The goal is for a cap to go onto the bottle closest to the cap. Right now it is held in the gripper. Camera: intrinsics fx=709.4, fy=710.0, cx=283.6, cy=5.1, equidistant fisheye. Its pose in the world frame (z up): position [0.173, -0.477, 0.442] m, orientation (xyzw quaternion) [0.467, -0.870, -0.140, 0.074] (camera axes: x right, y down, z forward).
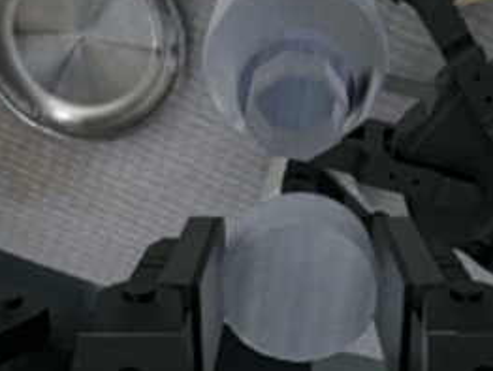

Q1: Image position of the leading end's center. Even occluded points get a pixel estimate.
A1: (299, 262)
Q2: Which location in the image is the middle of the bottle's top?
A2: (296, 117)
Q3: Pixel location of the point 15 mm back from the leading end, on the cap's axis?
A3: (299, 291)
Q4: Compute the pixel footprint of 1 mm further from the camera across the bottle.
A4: 3.6
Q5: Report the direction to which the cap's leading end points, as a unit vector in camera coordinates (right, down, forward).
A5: [0.02, -0.02, 1.00]
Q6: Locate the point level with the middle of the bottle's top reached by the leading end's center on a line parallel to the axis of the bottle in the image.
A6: (296, 169)
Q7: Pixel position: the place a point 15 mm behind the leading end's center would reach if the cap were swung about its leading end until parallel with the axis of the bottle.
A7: (300, 310)
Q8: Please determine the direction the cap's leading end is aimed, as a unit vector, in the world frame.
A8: [-0.25, 0.15, -0.96]
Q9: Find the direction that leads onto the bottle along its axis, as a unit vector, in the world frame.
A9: [0.00, 0.00, -1.00]
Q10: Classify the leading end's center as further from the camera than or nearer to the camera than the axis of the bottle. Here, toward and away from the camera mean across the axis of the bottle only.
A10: further
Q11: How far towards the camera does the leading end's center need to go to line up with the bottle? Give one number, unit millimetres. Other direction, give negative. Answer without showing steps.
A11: 15.3
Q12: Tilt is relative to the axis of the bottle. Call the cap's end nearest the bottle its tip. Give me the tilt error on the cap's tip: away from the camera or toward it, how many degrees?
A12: Away from the camera, 17°
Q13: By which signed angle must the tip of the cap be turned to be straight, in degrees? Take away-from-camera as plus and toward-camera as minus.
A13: -17°
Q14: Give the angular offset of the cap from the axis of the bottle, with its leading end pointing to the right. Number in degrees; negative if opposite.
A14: 0
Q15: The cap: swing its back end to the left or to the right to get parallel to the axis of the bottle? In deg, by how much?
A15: 0°
